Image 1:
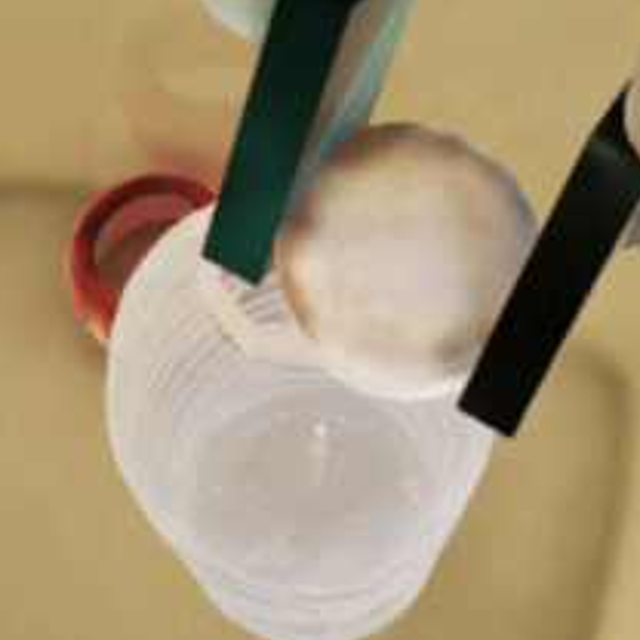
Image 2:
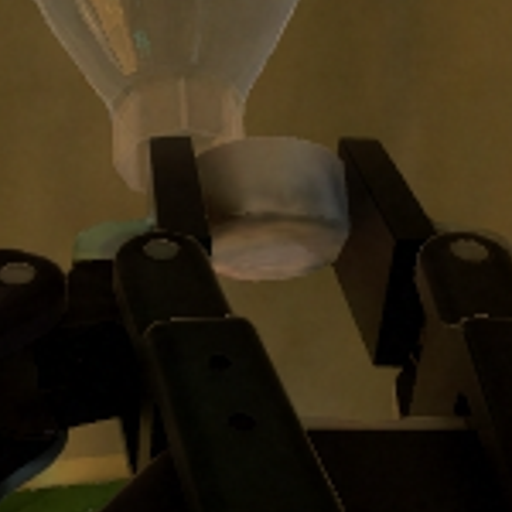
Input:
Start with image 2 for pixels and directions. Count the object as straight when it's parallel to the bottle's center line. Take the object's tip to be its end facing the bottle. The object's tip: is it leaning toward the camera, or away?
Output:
toward

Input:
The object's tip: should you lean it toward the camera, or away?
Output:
away

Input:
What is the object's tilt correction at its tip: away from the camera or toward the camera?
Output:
The tip needs 4° away from the camera.

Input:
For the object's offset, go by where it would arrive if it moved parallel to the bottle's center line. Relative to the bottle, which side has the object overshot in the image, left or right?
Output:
Right
